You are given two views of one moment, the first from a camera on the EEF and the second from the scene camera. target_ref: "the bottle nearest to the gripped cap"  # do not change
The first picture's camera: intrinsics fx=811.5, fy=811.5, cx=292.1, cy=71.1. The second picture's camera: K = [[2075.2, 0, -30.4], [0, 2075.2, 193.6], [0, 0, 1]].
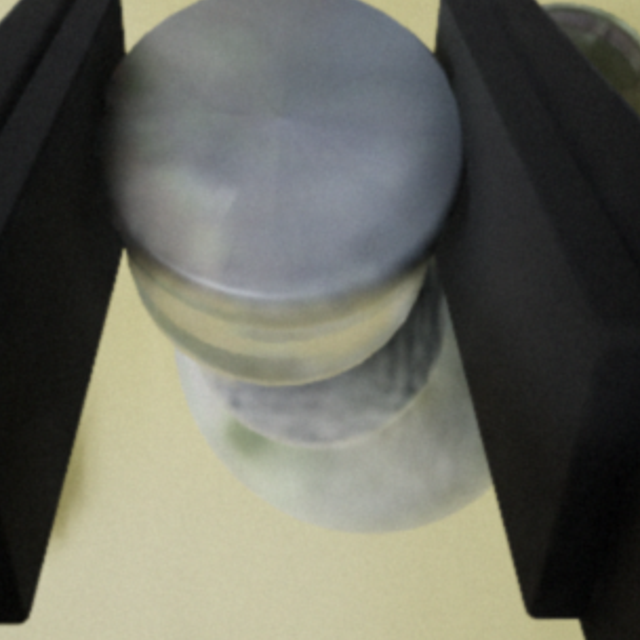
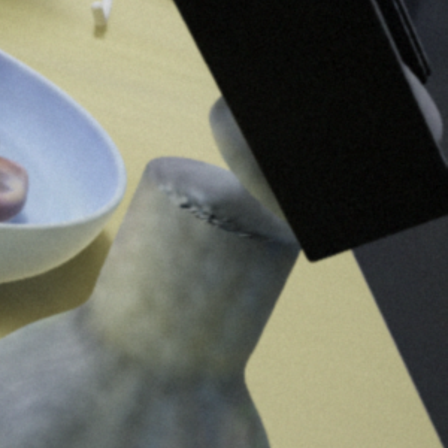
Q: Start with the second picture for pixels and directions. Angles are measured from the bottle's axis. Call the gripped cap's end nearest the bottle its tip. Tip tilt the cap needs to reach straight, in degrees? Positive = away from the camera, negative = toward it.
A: -6°

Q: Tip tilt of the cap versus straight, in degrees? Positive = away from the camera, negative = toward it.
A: +6°

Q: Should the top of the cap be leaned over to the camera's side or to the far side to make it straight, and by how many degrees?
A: To the far side, 6 degrees.

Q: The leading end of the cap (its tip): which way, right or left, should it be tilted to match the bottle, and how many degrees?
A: Right, 18°

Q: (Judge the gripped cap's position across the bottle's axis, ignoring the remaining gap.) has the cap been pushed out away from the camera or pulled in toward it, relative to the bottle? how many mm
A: pushed out away from the camera, 4.2 mm

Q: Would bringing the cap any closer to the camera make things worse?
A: No

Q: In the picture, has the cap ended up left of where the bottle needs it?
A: No
